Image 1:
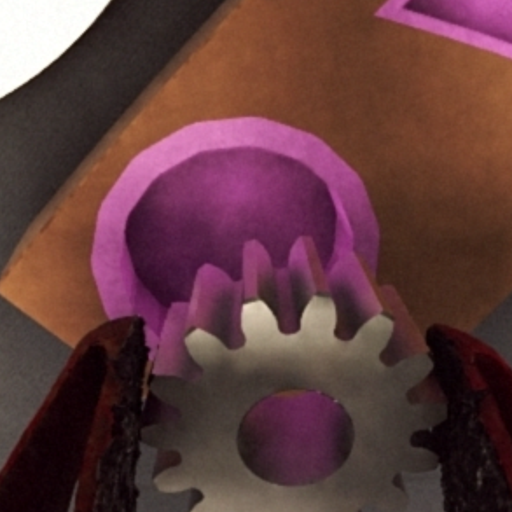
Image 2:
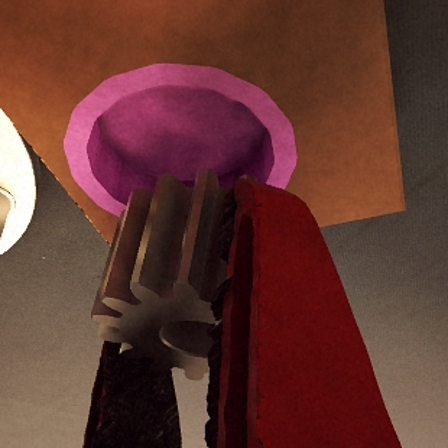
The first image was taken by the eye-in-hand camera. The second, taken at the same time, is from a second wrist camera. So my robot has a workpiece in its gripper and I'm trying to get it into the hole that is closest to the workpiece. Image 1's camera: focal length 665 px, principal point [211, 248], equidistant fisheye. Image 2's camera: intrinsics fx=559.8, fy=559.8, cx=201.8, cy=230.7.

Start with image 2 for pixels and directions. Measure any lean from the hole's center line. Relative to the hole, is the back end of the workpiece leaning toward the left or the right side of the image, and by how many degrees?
Toward the left side, 7.4 degrees
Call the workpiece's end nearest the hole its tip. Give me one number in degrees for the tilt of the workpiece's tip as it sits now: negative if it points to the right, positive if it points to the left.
-7.4°
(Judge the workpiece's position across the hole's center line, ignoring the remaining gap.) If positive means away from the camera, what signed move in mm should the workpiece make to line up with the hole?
+3 mm
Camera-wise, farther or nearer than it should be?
Nearer
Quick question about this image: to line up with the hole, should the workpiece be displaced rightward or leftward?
It should be displaced leftward.
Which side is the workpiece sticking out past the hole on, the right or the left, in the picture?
right
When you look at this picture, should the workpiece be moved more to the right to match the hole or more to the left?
left
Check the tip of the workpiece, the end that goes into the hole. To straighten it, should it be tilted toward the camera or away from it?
Away from it
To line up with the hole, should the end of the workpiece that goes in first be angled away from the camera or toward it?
away
